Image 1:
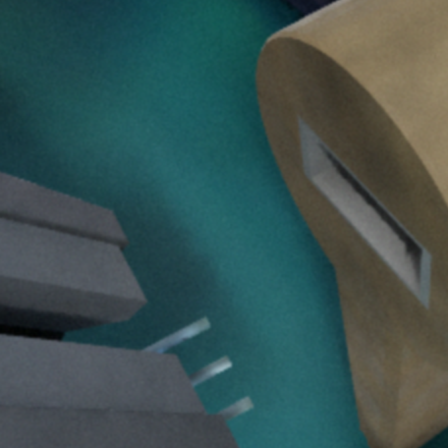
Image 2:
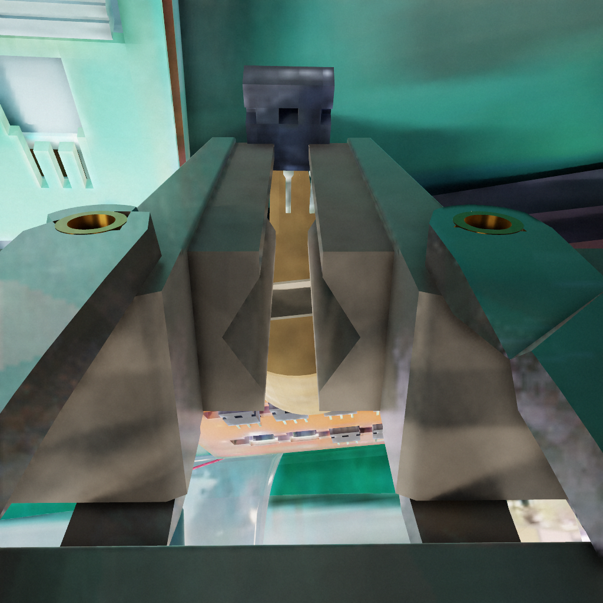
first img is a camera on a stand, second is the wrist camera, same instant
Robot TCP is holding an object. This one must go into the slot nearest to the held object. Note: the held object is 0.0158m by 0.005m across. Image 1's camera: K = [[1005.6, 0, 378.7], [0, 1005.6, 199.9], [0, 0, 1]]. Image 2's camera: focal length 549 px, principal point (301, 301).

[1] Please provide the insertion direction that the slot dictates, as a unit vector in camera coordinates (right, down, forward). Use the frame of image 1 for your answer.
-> [0.80, -0.49, 0.35]
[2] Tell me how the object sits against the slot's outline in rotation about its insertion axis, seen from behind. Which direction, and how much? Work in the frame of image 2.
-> Clockwise, 4 degrees
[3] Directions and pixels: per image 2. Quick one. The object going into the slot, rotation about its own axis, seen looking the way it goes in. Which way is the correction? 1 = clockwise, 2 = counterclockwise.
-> 2
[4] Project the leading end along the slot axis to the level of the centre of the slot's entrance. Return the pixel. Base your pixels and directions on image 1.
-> (362, 274)
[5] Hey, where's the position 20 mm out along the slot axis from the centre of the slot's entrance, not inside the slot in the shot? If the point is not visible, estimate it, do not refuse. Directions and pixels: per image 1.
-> (200, 311)
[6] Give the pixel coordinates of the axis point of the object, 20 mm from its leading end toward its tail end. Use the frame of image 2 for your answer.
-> (288, 147)
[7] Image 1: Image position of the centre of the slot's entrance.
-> (362, 211)
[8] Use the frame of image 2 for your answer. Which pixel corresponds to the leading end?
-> (288, 212)
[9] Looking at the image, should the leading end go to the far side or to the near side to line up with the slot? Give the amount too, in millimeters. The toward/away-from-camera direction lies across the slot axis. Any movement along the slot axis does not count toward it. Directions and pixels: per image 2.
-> 12.9 mm to the near side
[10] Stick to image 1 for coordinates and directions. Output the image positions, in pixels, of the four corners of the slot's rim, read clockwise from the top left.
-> (305, 126), (421, 249), (419, 297), (311, 178)
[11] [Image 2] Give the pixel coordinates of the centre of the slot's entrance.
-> (298, 298)
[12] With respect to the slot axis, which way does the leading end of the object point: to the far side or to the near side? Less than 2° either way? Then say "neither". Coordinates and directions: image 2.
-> near side
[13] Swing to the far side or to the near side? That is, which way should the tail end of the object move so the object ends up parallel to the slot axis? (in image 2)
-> near side
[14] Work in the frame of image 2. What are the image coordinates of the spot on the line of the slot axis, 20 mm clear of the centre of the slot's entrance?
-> (288, 257)
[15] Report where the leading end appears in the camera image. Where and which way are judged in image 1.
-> (229, 360)
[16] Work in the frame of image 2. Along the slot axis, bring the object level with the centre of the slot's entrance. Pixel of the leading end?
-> (296, 253)
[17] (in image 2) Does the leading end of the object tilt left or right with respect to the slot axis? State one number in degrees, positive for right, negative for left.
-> -8
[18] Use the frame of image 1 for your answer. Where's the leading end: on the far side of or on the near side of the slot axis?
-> far side
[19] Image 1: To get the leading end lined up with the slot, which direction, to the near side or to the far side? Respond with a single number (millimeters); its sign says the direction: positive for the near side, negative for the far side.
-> 11.6
